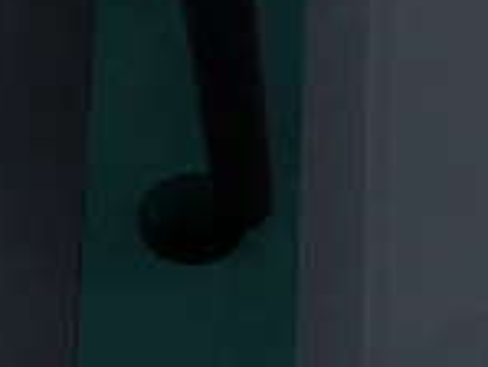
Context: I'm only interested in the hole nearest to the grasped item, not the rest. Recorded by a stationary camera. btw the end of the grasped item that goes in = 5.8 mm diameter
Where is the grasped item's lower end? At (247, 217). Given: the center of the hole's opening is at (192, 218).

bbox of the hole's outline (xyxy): [136, 172, 248, 265]
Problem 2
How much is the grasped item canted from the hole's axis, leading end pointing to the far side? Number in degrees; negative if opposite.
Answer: -3
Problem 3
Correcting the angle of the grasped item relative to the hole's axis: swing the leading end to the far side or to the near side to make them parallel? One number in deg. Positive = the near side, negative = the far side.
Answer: -3
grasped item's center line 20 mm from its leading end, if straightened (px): (251, 53)
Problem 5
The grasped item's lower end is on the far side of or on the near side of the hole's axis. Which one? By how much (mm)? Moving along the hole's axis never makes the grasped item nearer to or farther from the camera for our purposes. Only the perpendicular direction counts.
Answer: near side, 1.9 mm
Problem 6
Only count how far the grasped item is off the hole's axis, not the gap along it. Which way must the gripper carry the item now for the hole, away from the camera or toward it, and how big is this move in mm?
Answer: Away from the camera, 1.9 mm.
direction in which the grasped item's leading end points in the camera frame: [0.07, 0.63, 0.77]
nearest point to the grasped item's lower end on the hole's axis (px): (192, 194)
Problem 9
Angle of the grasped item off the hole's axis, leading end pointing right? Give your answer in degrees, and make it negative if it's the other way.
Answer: +5
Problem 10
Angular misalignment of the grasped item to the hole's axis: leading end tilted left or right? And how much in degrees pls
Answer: right, 5°
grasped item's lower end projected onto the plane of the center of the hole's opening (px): (246, 241)
